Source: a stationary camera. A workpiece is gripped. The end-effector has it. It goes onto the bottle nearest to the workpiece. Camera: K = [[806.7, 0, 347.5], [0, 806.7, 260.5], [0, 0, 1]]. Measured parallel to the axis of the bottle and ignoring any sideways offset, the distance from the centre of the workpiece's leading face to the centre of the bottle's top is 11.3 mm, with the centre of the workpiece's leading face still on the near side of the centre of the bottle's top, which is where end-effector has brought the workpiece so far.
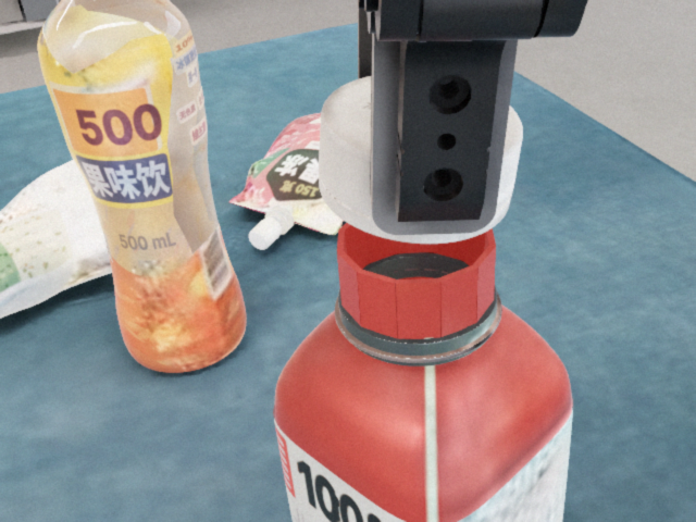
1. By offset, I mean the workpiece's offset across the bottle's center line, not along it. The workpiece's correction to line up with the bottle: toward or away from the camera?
Toward
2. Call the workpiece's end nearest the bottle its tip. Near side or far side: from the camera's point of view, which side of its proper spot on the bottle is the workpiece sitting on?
Far side
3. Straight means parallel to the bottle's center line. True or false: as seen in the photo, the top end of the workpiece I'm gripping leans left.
False
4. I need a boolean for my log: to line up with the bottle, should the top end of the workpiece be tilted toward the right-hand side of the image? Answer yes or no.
no
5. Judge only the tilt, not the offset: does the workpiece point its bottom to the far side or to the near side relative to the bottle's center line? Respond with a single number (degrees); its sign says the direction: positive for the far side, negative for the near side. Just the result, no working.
3
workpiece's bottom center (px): x=414, y=188
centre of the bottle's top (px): x=414, y=237
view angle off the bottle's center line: 57°
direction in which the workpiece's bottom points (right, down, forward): [-0.06, 0.79, 0.61]
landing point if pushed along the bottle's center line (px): x=415, y=233
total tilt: 8°
